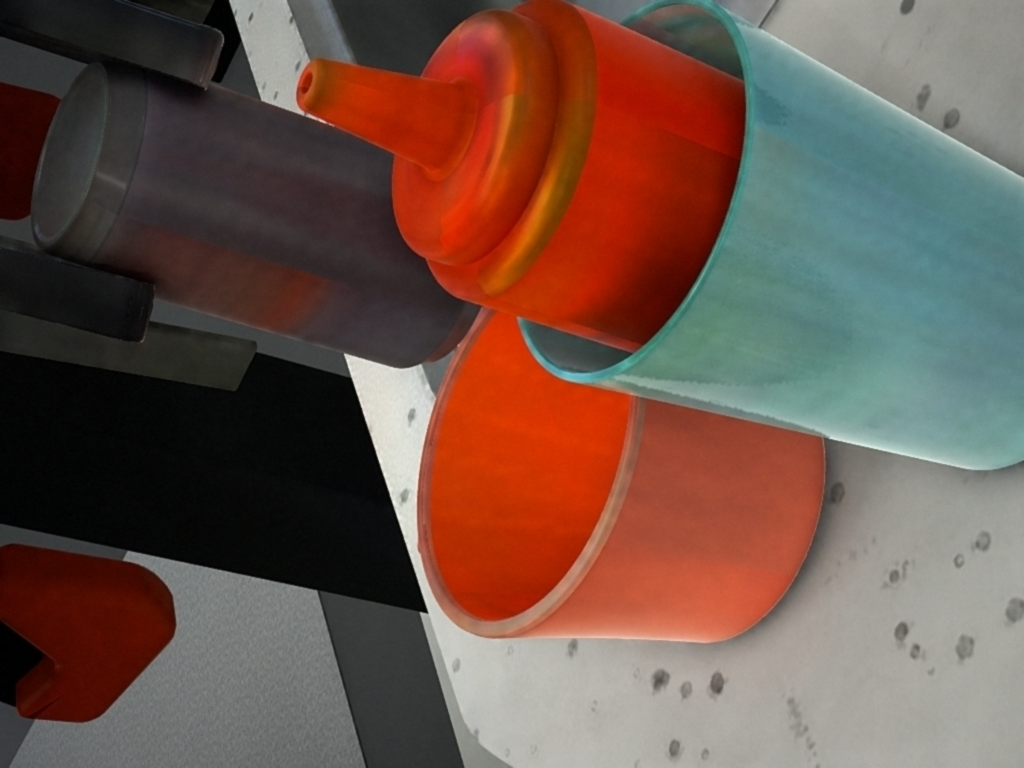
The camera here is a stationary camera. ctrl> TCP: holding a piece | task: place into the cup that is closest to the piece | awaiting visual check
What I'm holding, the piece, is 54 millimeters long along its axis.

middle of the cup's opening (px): (518, 440)
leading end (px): (447, 276)
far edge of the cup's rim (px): (437, 410)
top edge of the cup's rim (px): (572, 266)
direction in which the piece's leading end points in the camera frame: [0.83, 0.24, 0.50]
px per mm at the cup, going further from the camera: 3.5
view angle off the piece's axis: 62°
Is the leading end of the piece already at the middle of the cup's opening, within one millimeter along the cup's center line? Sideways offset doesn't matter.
no
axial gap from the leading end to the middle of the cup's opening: 28.5 mm
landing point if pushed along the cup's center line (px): (619, 332)
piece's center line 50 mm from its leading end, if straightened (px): (96, 160)
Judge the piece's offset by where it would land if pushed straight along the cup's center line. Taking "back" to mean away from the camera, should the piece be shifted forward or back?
back
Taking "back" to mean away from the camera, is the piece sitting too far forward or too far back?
too far forward
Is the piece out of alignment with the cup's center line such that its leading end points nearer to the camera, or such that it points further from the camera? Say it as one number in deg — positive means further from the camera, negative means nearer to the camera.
0
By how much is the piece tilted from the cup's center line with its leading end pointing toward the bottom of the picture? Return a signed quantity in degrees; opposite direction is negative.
0
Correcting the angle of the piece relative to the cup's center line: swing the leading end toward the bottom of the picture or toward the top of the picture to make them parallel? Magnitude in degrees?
0°
